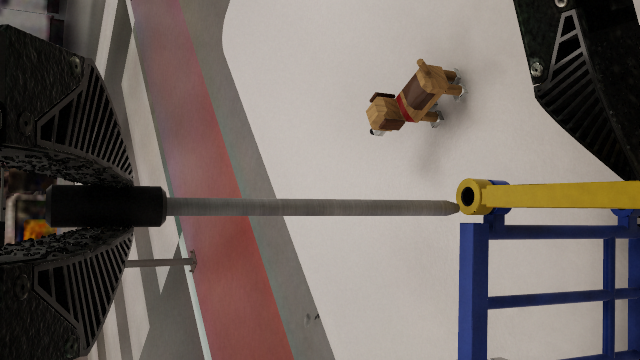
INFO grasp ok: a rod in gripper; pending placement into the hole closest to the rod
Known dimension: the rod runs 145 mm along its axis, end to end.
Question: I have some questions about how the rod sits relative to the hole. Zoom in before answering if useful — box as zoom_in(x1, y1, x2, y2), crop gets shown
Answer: zoom_in(380, 150, 510, 280)
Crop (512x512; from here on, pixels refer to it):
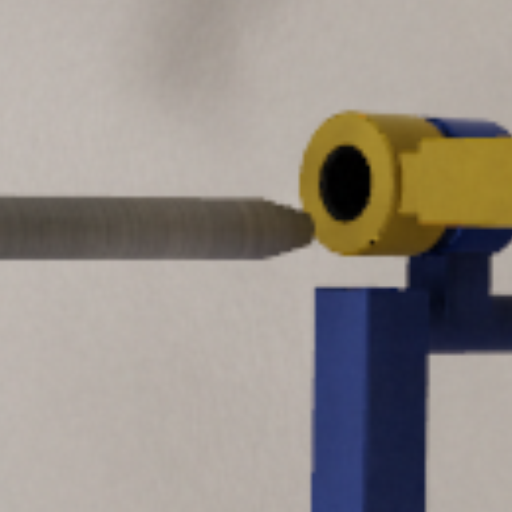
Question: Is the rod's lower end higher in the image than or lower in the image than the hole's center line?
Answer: lower
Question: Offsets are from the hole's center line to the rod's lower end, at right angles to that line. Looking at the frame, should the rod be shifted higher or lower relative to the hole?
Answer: Higher
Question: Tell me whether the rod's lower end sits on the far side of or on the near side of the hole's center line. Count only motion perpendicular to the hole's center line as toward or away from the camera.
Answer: far side
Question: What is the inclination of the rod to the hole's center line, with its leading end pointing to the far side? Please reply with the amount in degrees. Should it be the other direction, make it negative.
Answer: -7
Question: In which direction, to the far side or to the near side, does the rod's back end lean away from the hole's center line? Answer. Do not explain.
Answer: far side
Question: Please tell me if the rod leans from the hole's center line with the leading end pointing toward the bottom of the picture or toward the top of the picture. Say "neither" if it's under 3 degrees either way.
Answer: neither
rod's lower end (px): [304, 229]
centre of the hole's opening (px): [344, 183]
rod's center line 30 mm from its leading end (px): [29, 227]
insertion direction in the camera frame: [0.88, 0.04, 0.47]
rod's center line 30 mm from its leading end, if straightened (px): [50, 223]
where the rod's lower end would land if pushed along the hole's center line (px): [326, 229]
